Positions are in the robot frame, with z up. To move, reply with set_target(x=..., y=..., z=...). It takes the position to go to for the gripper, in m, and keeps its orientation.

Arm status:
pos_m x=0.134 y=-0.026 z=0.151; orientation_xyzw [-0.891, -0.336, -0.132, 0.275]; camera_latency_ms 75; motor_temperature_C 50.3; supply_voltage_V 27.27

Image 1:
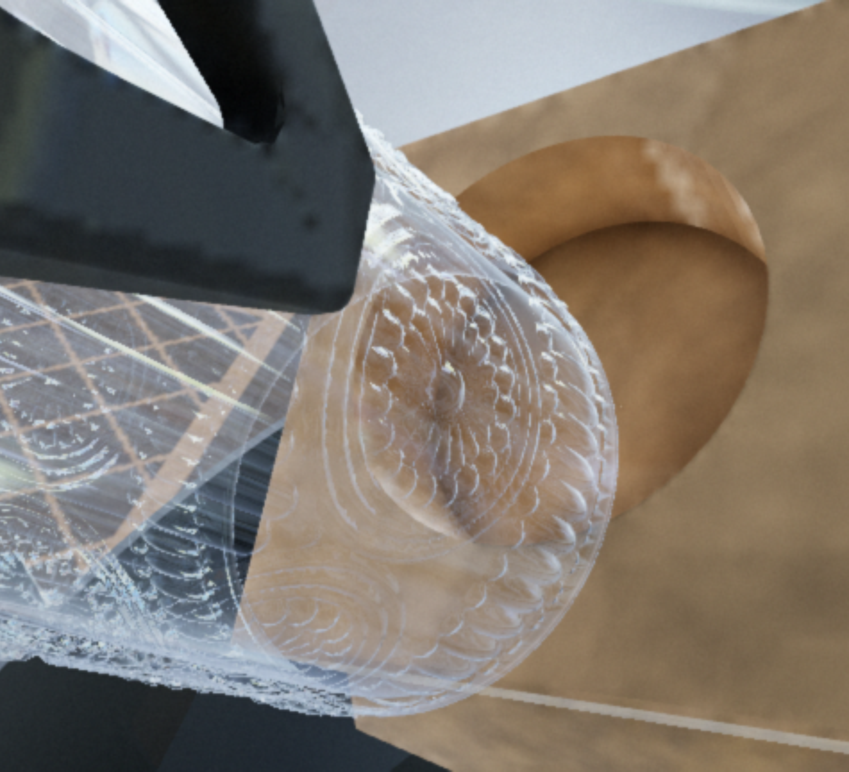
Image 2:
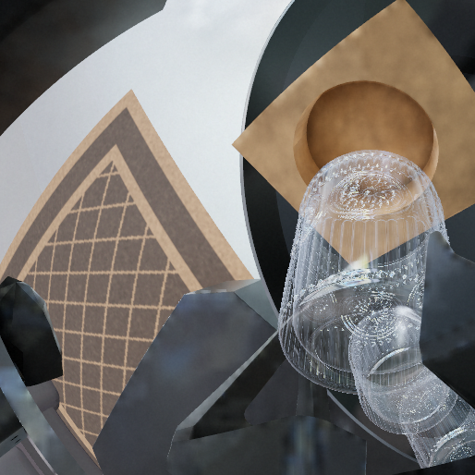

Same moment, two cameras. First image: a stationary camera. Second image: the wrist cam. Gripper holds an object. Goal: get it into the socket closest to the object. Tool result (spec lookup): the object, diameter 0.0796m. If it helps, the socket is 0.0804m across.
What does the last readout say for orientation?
[-0.891, -0.336, -0.132, 0.275]
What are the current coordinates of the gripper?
x=0.134 y=-0.026 z=0.151
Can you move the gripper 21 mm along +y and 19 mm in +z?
set_target(x=0.134, y=-0.005, z=0.170)
